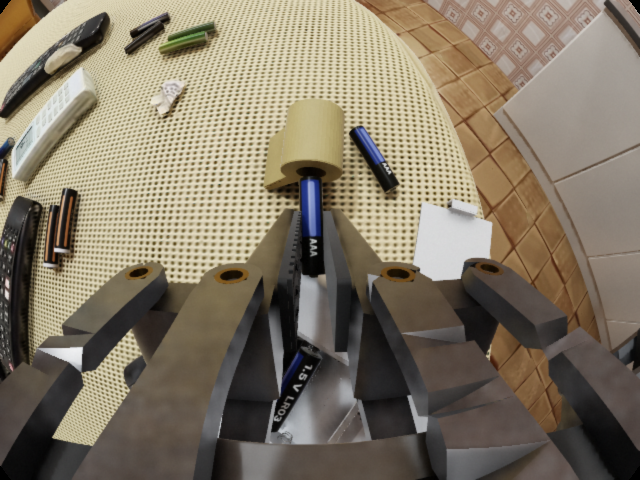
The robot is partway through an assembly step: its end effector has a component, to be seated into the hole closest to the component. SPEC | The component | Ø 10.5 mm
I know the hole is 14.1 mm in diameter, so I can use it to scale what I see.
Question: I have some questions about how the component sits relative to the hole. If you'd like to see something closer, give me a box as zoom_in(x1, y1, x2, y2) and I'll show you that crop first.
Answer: zoom_in(250, 120, 390, 260)
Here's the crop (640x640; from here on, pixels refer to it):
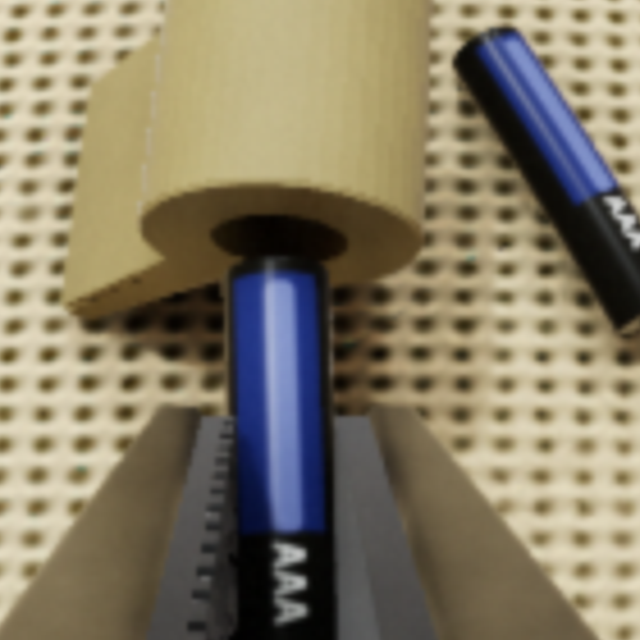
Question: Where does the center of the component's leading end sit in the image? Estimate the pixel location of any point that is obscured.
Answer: (276, 270)
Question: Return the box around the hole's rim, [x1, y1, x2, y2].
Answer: [210, 214, 348, 264]
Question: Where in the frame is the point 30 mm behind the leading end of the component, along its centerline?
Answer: (285, 569)
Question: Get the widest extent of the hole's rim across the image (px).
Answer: 139 px
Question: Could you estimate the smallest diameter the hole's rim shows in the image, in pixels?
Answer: 50 px
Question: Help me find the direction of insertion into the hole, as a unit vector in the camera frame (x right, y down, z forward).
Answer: [0.06, -0.99, 0.12]
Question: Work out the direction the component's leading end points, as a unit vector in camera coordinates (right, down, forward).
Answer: [-0.04, -0.99, 0.13]
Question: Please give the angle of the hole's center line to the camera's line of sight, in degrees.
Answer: 69 degrees
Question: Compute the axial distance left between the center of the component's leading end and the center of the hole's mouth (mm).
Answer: 4.1 mm
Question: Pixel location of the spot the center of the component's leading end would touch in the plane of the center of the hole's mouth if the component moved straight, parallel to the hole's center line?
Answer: (279, 232)
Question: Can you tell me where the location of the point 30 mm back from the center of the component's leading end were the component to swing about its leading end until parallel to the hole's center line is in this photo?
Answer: (254, 569)
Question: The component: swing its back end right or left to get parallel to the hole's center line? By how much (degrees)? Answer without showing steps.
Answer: Left, 6 degrees
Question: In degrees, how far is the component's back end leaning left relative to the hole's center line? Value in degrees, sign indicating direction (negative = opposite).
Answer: -6
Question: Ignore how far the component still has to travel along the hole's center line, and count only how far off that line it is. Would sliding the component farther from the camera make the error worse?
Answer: No
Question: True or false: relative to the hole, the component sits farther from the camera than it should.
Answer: False
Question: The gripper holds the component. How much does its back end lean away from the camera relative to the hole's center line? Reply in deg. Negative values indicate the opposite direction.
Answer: -1
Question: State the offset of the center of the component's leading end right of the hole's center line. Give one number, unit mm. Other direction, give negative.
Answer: -0.1
